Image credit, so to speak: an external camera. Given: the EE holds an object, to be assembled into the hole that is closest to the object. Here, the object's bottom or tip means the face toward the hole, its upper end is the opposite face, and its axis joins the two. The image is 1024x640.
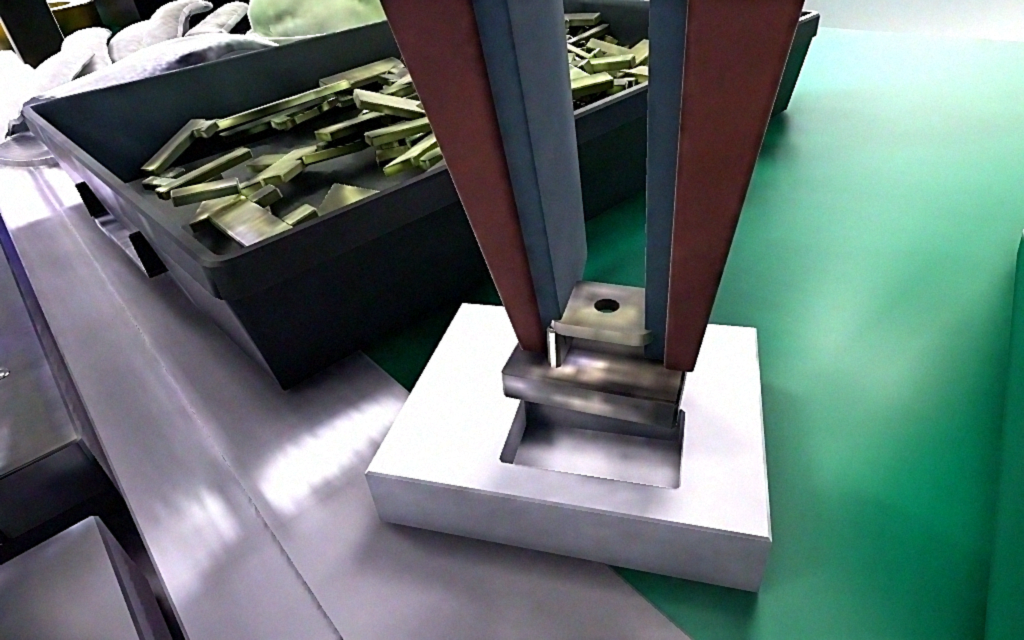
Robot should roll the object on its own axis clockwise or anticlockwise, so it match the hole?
anticlockwise

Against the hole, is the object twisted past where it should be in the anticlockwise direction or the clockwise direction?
clockwise

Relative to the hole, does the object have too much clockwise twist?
Yes.

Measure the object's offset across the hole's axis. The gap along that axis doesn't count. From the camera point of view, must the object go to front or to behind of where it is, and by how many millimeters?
To front, 2.1 mm

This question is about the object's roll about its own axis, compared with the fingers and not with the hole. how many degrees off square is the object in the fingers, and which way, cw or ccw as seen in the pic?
3.5° cw

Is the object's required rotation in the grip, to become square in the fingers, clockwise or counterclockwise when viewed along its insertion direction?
Counterclockwise

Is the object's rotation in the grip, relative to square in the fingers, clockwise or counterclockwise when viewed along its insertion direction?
Clockwise
